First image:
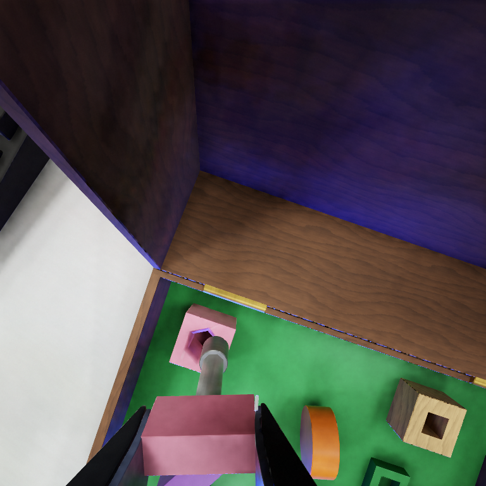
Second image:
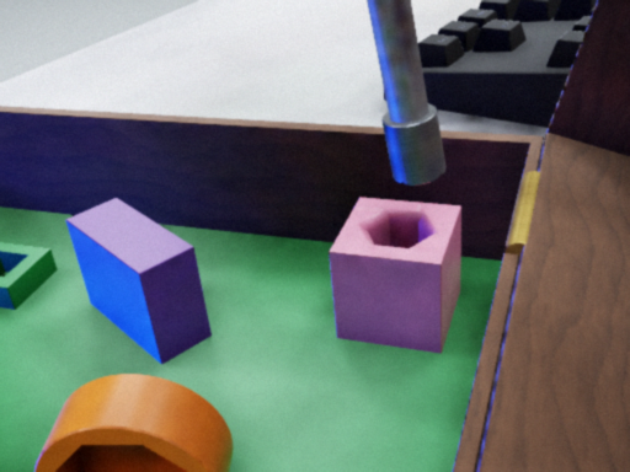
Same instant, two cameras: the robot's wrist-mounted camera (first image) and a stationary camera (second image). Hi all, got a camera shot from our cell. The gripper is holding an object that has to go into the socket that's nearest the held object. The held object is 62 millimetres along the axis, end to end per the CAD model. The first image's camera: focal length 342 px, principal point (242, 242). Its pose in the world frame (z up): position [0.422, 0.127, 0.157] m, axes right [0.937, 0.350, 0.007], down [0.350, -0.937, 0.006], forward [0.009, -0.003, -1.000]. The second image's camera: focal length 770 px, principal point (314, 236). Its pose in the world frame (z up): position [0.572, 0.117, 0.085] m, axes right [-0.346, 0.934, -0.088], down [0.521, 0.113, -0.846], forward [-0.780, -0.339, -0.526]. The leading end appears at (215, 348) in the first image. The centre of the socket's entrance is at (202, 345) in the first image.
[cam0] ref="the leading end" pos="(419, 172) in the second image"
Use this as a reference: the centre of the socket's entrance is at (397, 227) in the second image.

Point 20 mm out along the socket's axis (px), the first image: (197, 360)
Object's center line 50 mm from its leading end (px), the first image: (204, 424)
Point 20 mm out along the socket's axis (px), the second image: (394, 151)
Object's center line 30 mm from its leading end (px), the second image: (395, 39)
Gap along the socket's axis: 18.3 mm
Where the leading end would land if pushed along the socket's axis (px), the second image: (420, 244)
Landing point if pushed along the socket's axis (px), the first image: (218, 336)

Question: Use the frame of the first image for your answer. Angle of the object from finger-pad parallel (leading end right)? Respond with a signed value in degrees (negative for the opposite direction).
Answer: 0.0

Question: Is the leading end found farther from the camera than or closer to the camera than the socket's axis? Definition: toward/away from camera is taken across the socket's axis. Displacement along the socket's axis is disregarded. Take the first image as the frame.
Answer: Closer

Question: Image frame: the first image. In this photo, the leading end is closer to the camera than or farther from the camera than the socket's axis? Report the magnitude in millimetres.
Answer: Closer, 6.8 mm

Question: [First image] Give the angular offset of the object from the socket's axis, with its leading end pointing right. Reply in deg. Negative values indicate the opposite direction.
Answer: -2.4

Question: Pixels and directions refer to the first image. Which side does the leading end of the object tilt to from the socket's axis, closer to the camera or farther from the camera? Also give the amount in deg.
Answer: Closer, 7.6°

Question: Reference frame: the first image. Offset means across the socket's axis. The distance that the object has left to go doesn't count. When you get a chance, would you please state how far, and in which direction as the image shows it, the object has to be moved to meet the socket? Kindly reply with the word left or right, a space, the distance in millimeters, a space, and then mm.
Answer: left 6.2 mm

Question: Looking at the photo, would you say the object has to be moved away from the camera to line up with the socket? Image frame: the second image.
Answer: Yes

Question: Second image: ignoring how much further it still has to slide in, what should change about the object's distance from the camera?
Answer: make it farther

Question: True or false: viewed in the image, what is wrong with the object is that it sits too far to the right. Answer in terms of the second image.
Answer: True

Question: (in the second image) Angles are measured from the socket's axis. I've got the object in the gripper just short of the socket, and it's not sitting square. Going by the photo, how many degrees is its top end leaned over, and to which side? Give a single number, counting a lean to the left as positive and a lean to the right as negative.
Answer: 8.0°

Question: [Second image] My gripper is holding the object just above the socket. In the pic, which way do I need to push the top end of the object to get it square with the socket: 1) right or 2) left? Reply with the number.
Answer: 1
